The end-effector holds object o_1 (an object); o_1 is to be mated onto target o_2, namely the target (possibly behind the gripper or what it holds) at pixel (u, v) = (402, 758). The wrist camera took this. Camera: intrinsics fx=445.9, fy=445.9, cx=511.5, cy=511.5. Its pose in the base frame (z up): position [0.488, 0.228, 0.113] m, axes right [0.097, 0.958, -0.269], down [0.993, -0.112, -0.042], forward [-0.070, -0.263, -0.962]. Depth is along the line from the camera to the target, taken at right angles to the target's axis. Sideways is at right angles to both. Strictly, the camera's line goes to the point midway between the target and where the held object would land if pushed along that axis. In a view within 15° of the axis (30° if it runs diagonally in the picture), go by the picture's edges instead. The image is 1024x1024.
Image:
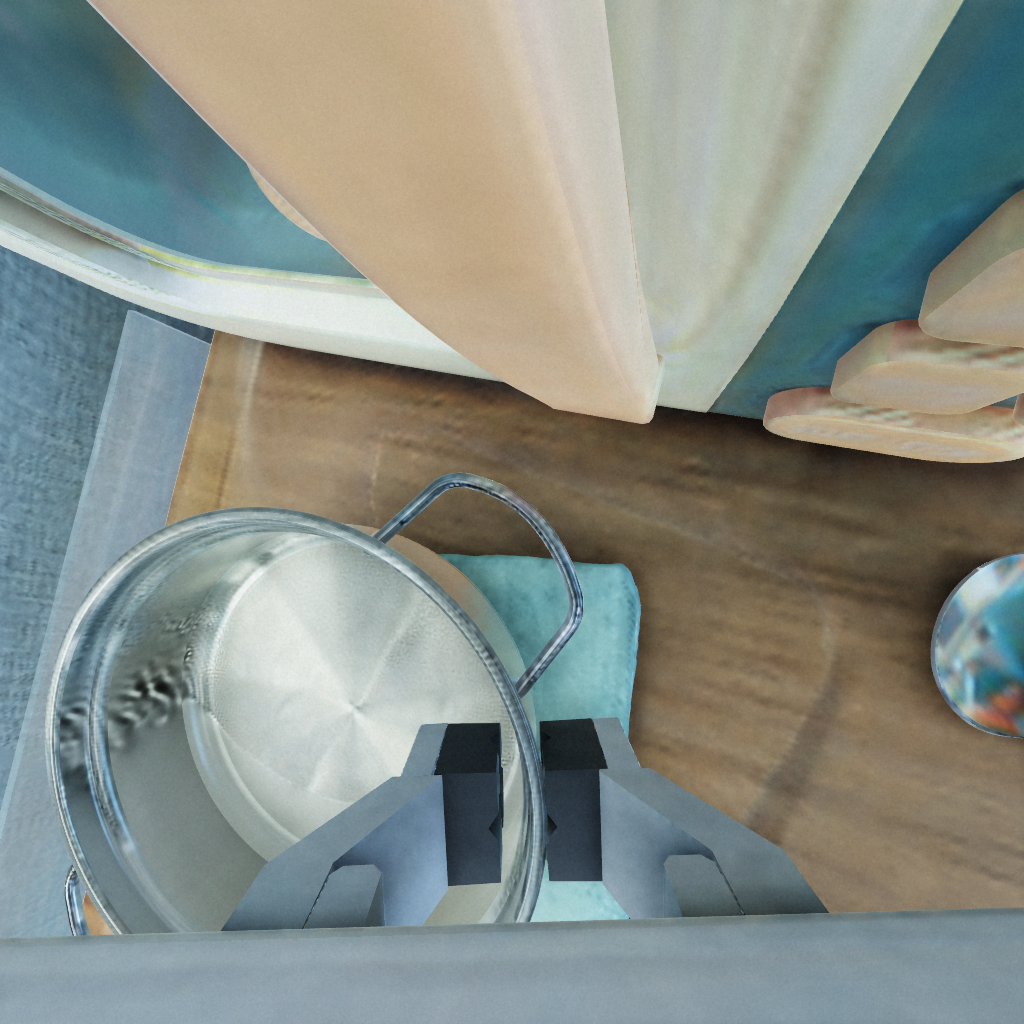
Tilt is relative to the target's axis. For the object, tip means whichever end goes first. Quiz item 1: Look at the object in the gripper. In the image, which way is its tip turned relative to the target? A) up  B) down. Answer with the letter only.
A
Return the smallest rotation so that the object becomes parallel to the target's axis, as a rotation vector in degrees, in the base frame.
[4, -6, 0]
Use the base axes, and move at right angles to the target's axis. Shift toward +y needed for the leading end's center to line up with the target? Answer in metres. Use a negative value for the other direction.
0.0062
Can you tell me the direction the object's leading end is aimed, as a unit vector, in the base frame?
[-0.11, -0.07, -0.99]
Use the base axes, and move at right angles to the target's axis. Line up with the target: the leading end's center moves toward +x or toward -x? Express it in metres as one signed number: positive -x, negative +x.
-0.0163
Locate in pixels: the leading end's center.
(357, 705)
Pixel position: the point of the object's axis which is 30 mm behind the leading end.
(267, 788)
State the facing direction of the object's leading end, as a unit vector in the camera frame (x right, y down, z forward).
[0.19, -0.06, 0.98]
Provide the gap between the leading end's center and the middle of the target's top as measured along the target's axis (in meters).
0.0084 m
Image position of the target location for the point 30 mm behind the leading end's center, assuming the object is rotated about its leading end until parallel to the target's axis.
(255, 768)
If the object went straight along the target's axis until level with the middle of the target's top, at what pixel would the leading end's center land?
(376, 693)
